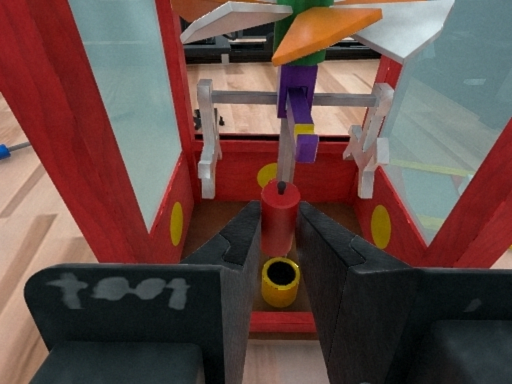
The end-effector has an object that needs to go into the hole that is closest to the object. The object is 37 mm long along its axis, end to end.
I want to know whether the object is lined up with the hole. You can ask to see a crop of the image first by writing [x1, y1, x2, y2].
[150, 80, 410, 340]
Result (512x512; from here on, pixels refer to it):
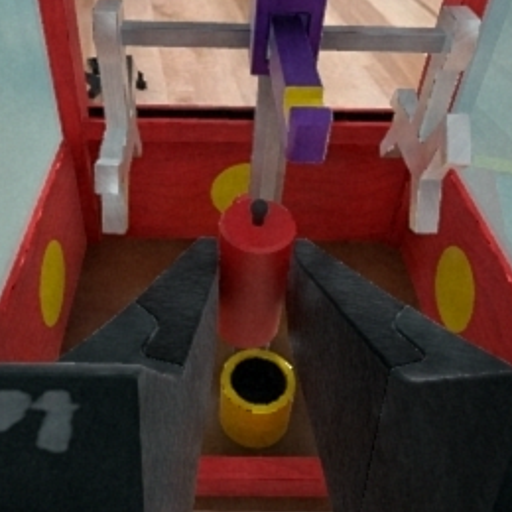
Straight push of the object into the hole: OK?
No. Tilt the object's top 5 deg away from the camera, pivoting on its bottom. Shift the object 4.3 mm right and 8.0 mm away from the camera. Then slide it straight in.
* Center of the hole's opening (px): (258, 379)
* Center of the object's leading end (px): (246, 323)
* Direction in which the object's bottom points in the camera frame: [-0.02, 0.71, 0.71]
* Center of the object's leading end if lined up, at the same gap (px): (268, 298)
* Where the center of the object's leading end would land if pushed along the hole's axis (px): (239, 403)
